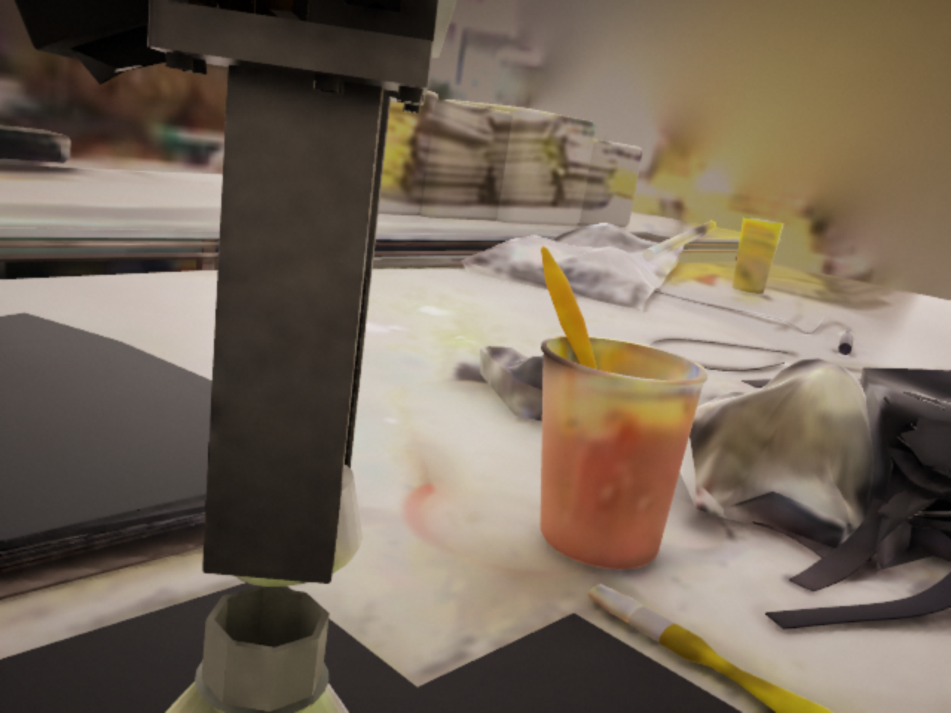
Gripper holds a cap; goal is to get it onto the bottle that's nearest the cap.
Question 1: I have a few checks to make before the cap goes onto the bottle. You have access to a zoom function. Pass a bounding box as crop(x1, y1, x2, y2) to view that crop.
crop(160, 403, 470, 713)
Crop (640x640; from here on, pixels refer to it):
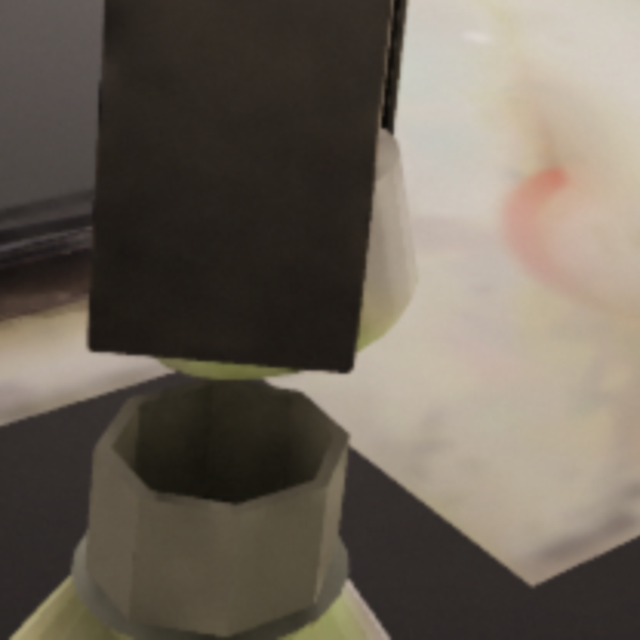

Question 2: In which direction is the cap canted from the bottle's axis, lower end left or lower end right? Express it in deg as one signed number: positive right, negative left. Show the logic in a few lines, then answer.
Lower end at [277, 315]
10 mm back along its center line: [266, 224]
If it were straight, that would be at [286, 225]
The difference has a component of 20.5 px left
At about 10.19 px/mm, that's 20.5 / 10.19 = 2.0 mm
Its top leans asin(2.0 / 10) = 12° that way, so its lower end points right
Answer: 12

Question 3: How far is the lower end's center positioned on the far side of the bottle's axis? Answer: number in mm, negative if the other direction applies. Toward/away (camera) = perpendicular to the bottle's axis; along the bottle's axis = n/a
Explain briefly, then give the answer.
Lower end at [277, 315], bottle at [226, 441]
Gap along the axis ≈ 6.0 mm
Pushed straight on, it lands at [271, 368]
Its miss has a component of 75.5 px farther from the camera
Scale that way ≈ 5.41 px/mm
Offset = 75.5 / 5.41 = 14.0 mm
Answer: 14.0

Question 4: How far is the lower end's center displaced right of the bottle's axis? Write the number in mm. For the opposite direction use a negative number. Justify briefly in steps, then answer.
Lower end at [277, 315], bottle at [226, 441]
Gap along the axis ≈ 6.0 mm
Pushed straight on, it lands at [271, 368]
Its miss has a component of 37.7 px right
Scale that way ≈ 10.39 px/mm
Offset = 37.7 / 10.39 = 3.6 mm
Answer: 3.6

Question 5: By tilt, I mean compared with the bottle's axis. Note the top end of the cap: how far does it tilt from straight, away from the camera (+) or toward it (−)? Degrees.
2°
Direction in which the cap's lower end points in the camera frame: [0.06, 0.97, 0.24]
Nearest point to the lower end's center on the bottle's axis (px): [231, 385]
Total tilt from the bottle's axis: 12 degrees
